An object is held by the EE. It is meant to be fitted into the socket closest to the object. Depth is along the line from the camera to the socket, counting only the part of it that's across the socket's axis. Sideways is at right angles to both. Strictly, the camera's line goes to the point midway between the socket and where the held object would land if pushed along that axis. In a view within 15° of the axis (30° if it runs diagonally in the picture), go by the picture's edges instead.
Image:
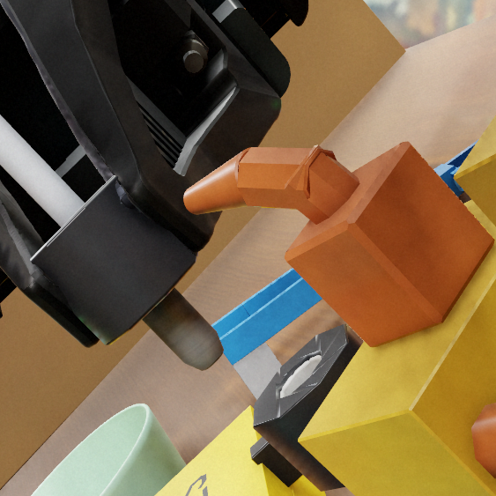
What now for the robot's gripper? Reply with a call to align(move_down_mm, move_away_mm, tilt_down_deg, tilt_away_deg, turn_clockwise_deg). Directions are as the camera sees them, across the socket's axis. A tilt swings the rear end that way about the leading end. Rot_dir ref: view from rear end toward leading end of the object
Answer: align(-7.6, -4.0, 2, -4, 0)
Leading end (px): (213, 361)
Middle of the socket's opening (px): (298, 375)
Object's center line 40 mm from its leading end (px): (23, 164)
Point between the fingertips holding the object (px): (117, 269)
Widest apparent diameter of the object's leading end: 37 px
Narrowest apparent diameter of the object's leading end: 6 px
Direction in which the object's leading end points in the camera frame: [0.68, 0.68, 0.29]
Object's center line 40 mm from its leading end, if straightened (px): (16, 170)
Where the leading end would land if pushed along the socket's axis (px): (259, 405)
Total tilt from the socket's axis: 5°
